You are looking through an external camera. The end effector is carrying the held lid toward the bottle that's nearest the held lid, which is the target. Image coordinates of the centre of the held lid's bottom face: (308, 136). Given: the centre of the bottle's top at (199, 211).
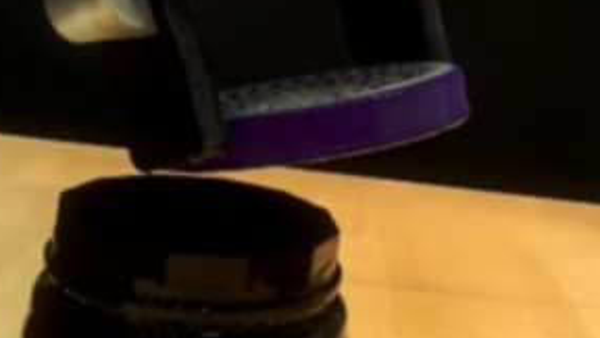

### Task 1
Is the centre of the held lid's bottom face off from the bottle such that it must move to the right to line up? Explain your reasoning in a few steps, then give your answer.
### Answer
Lower end at (308, 136), bottle at (199, 211)
Gap along the axis ≈ 19.5 mm
Pushed straight on, it lands at (298, 226)
Its miss has a component of 100.6 px to the right
Scale that way ≈ 4.75 px/mm
Offset = 100.6 / 4.75 = 21.2 mm
Answer: No

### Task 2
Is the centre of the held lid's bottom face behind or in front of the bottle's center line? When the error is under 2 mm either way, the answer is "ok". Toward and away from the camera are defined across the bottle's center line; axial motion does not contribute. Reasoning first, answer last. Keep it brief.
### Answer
Lower end at (308, 136), bottle at (199, 211)
Gap along the axis ≈ 19.5 mm
Pushed straight on, it lands at (298, 226)
Its miss has a component of 5.3 px toward the viewer
Scale that way ≈ 1.36 px/mm
Offset = 5.3 / 1.36 = 3.9 mm
Answer: In front

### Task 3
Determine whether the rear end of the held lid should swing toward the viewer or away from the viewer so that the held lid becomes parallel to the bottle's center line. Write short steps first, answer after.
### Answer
If it were straight, the held lid would be seen about 78° from end-on
It's seen about 82° from end-on
Its rear end leans 82 - 78 = 4° away from the viewer, so its lower end points toward the viewer
Answer: Toward

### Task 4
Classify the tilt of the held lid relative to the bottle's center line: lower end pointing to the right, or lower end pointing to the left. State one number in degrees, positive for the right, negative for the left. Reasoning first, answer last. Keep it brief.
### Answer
Lower end at (308, 136)
10 mm back along its center line: (301, 88)
If it were straight, that would be at (314, 88)
The difference has a component of 12.8 px to the left
At about 4.89 px/mm, that's 12.8 / 4.89 = 2.6 mm
Its rear end leans asin(2.6 / 10) = 15° that way, so its lower end points to the right
Answer: 15
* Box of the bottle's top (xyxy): [57, 173, 340, 257]
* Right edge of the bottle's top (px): (340, 225)
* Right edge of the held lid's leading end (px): (469, 110)
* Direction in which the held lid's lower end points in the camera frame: [0.16, 0.98, 0.15]
